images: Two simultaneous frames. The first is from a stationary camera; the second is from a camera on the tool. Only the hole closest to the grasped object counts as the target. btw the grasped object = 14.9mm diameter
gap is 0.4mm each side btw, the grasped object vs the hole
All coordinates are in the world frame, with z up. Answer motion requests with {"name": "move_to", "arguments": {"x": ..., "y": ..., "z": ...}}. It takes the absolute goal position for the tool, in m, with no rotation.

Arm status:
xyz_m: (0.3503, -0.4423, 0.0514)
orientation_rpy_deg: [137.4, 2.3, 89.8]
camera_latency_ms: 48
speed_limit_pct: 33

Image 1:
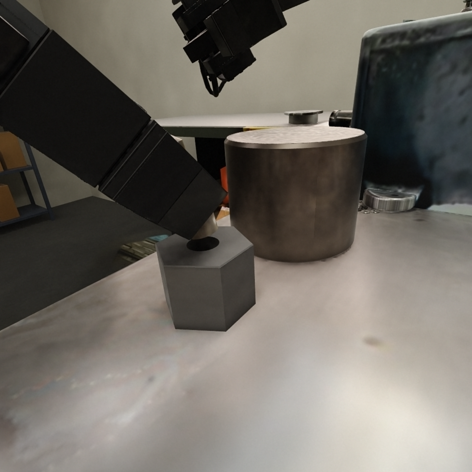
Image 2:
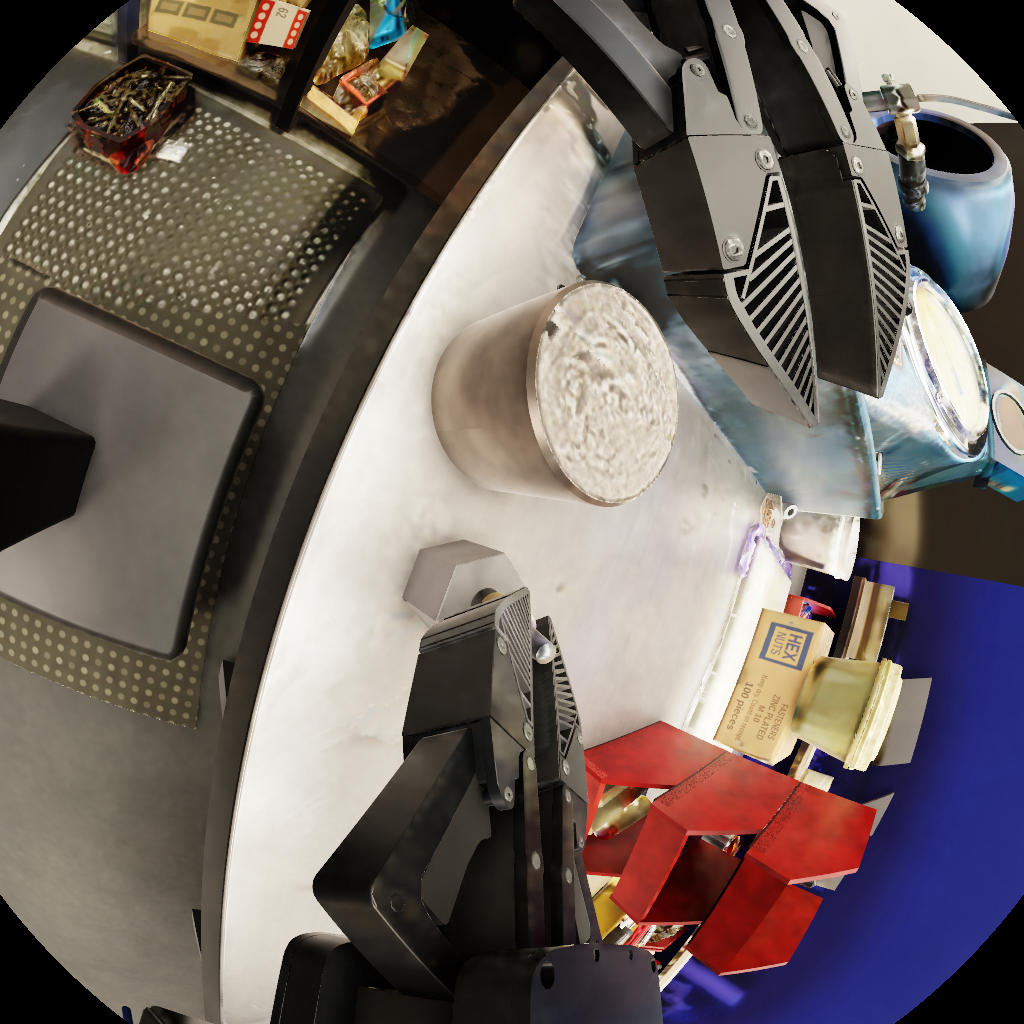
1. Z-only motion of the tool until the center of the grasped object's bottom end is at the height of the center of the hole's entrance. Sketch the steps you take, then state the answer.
Now at (0.3503, -0.4423, 0.0514)
Move by (0.0000, 0.0000, -0.0062)
x: 0.3503 + 0.0000 = 0.3503
y: -0.4423 + 0.0000 = -0.4423
z: 0.0514 - 0.0062 = 0.0452
Final answer: {"name": "move_to", "arguments": {"x": 0.3503, "y": -0.4423, "z": 0.0452}}
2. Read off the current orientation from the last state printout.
[137.4, 2.3, 89.8]
